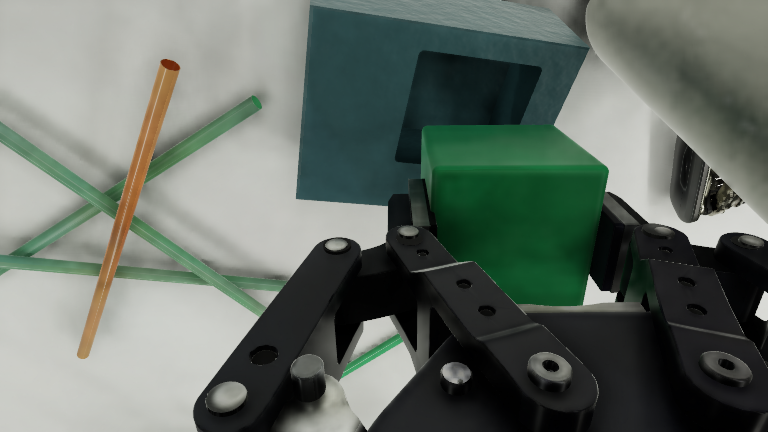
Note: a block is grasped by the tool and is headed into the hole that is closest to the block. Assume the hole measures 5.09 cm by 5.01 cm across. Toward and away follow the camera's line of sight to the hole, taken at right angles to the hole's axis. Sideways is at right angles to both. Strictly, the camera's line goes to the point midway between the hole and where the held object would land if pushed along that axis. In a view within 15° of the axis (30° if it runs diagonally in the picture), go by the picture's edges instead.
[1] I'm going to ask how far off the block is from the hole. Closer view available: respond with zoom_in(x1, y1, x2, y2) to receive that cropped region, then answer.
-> zoom_in(368, 0, 768, 400)
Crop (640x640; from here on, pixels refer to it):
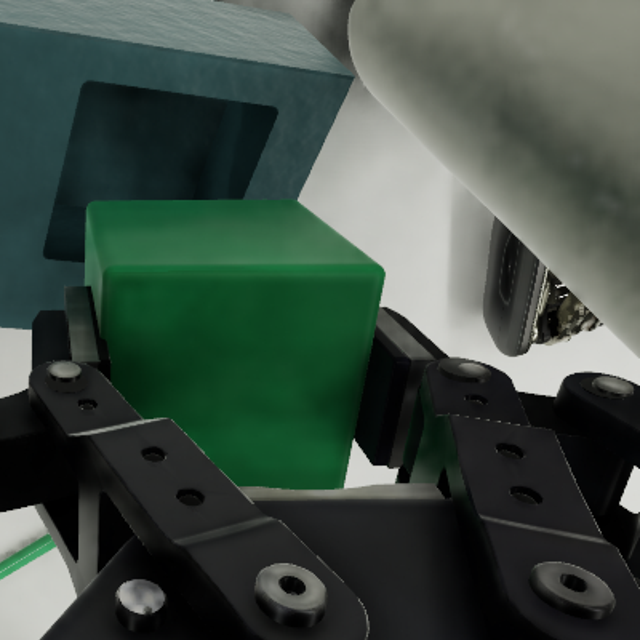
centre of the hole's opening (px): (154, 187)
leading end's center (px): (183, 298)
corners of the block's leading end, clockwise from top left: (86, 199), (298, 197), (271, 388), (82, 389)
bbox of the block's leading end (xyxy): [82, 197, 298, 389]
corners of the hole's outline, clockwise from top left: (82, 79), (281, 107), (211, 274), (41, 258)
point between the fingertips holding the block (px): (197, 322)
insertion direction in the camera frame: [-0.09, -0.66, 0.74]
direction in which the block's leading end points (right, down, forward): [0.01, -0.42, 0.91]
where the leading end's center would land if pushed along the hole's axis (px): (158, 235)
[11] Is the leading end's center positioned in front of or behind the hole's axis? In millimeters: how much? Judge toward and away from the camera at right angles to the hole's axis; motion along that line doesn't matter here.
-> behind, 14.7 mm
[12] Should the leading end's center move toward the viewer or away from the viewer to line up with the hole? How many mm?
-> toward, 14.7 mm
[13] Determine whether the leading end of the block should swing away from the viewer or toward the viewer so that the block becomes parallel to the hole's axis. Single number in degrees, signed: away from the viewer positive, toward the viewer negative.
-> -18
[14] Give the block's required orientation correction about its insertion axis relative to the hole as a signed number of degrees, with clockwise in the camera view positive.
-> 10°
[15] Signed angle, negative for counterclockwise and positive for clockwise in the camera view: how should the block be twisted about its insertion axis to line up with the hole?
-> 10°
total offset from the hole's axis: 15.2 mm
